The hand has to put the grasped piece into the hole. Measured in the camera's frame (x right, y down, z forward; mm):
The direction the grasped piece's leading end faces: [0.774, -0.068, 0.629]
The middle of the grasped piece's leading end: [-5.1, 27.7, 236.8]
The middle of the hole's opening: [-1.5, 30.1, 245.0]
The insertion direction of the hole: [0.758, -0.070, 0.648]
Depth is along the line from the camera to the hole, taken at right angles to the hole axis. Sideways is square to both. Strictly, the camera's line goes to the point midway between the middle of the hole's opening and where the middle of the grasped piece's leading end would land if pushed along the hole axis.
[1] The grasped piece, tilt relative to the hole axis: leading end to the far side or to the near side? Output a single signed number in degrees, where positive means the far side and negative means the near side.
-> -1

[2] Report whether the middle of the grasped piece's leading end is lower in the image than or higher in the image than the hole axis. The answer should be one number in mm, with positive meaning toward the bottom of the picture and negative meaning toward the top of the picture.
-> -2.1

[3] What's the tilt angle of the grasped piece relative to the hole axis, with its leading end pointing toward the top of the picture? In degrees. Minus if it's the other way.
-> 0

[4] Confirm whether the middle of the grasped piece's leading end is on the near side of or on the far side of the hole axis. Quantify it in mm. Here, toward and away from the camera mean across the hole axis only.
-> 4.4 mm to the near side
